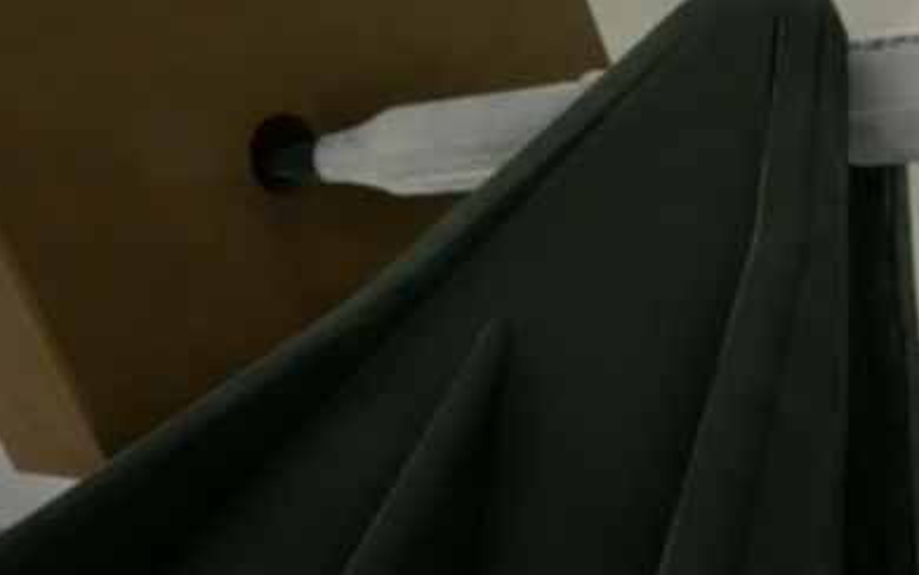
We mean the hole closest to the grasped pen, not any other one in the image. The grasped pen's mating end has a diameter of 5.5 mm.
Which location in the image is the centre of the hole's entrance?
(285, 155)
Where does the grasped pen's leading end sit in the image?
(269, 164)
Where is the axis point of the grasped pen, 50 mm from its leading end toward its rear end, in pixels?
(749, 113)
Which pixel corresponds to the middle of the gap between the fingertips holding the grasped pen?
(689, 88)
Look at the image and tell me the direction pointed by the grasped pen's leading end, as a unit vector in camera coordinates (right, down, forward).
[-0.89, 0.10, 0.45]
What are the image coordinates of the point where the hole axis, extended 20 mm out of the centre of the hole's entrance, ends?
(421, 142)
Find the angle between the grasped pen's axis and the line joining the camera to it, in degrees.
51 deg
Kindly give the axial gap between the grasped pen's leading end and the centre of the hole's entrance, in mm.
1.1 mm
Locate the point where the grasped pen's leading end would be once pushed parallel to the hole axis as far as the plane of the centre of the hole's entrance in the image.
(262, 165)
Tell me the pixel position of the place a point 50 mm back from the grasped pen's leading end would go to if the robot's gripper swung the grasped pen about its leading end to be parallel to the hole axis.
(667, 128)
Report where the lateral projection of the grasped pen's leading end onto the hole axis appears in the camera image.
(292, 154)
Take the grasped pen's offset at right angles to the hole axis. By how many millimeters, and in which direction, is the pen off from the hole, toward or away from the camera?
2.7 mm toward the camera
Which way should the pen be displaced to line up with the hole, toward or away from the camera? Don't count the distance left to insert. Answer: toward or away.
away
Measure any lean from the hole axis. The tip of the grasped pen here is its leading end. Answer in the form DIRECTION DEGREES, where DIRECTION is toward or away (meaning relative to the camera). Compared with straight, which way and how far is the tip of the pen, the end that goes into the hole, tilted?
toward 15
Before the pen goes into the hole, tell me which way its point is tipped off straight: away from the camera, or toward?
Toward
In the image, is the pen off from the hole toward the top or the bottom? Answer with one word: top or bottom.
bottom
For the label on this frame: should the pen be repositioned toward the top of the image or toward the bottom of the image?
Top
